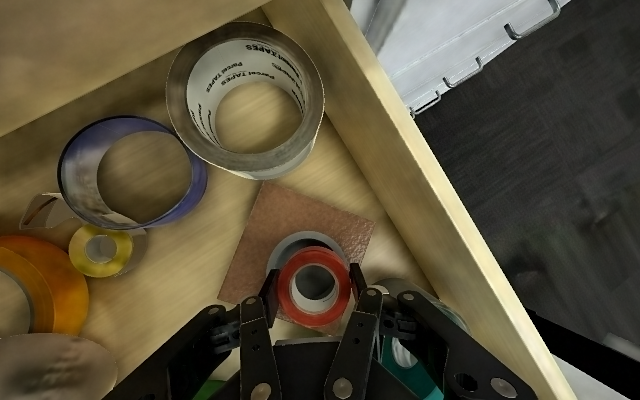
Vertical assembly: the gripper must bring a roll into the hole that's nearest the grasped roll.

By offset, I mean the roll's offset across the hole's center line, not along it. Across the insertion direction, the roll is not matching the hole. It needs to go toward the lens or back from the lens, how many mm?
Toward the lens, 6.1 mm.
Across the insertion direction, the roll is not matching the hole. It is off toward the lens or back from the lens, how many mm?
Back from the lens, 6.1 mm.
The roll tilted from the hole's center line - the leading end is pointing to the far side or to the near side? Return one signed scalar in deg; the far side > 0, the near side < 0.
3
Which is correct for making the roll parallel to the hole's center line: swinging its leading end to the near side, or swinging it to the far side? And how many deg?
3° to the near side
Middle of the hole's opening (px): [307, 271]
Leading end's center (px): [315, 279]
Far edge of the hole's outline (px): [314, 304]
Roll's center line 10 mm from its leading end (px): [314, 283]
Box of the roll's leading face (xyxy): [282, 246, 347, 313]
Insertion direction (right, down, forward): [-0.11, 0.02, 0.99]
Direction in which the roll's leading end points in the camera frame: [0.02, 0.05, 1.00]
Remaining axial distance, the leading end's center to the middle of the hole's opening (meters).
Unclear from this far: roughly 0.0000 to 0.0080 m. A closer look would settle it.
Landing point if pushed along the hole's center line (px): [314, 277]
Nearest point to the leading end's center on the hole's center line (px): [307, 273]
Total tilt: 8°
